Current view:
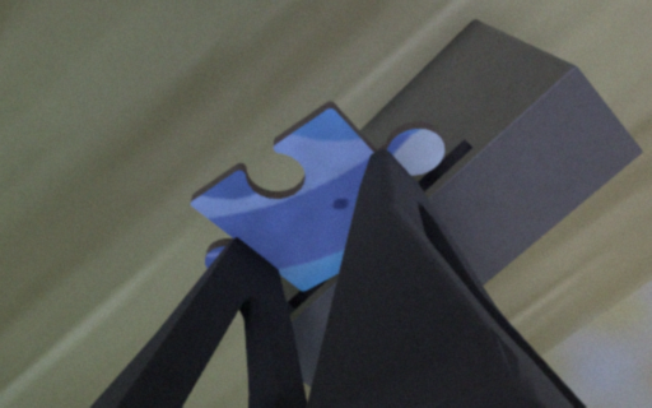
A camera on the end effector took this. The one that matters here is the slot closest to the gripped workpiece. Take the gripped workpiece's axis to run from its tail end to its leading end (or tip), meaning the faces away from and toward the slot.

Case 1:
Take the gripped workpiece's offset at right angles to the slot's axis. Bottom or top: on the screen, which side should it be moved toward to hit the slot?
top

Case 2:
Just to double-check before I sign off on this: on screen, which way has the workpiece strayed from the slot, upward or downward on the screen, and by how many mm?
Downward, 6.0 mm

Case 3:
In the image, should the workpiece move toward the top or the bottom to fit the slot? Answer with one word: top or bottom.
top

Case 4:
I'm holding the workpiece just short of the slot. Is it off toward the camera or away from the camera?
It's off toward the camera.

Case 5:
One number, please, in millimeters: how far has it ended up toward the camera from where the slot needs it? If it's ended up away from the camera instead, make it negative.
+14.6 mm

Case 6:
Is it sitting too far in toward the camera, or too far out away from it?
Too far in toward the camera

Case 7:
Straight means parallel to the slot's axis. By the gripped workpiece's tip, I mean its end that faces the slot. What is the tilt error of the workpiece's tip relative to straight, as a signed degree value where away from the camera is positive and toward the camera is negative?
+9°

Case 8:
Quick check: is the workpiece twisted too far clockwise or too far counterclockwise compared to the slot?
clockwise

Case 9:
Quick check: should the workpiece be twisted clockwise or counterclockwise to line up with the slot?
counterclockwise
